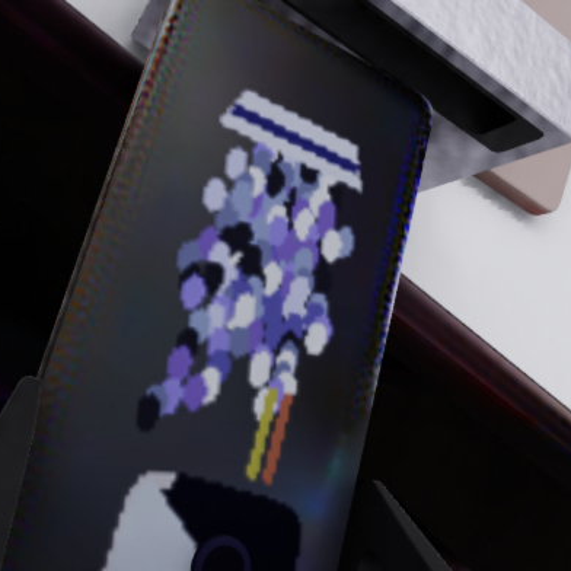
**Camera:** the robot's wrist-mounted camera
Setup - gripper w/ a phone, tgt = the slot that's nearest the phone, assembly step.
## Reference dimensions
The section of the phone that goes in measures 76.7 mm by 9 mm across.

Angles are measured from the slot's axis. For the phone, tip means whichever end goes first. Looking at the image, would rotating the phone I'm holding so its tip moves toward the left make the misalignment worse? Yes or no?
Yes
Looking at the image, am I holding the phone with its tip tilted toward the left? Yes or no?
Yes
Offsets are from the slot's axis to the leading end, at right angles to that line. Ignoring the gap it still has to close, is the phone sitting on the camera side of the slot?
No
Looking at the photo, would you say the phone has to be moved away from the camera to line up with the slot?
No
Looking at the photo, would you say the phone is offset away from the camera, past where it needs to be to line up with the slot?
Yes
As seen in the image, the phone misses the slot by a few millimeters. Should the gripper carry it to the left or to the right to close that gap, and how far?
To the right, 17.3 mm
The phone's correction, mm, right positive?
17.3 mm
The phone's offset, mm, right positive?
-17.3 mm
